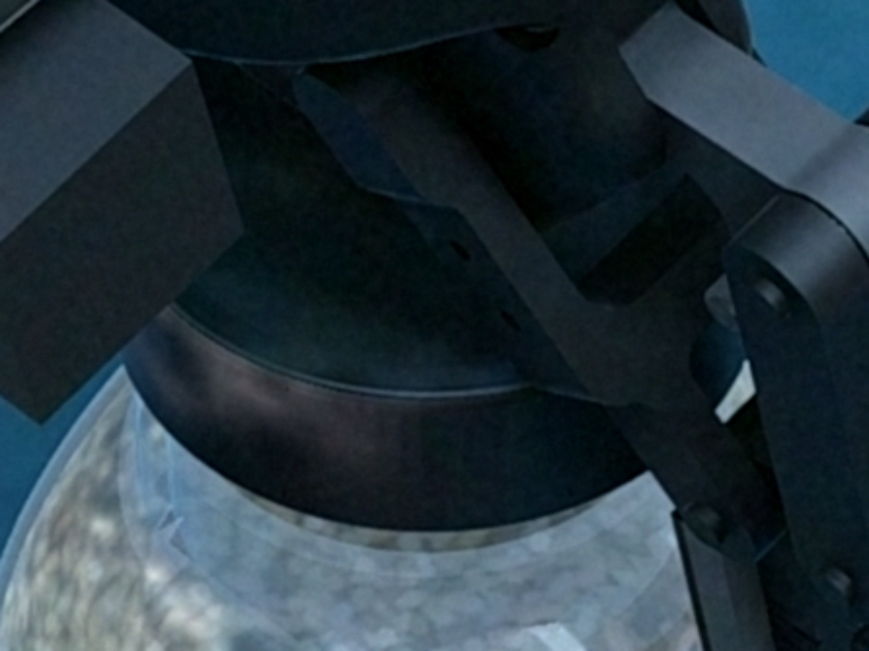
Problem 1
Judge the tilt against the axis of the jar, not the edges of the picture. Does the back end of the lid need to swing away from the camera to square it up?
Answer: No
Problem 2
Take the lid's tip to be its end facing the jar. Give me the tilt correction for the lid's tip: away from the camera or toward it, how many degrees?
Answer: Away from the camera, 5°
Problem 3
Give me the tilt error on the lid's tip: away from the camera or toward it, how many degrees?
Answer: Toward the camera, 5°
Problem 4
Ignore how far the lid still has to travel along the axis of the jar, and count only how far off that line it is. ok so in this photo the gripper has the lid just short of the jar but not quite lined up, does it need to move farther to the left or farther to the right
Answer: farther to the left
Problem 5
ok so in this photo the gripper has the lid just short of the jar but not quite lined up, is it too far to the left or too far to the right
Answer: too far to the right
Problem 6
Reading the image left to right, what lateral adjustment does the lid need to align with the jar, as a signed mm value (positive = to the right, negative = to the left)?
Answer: -0.8 mm
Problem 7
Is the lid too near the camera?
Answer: No
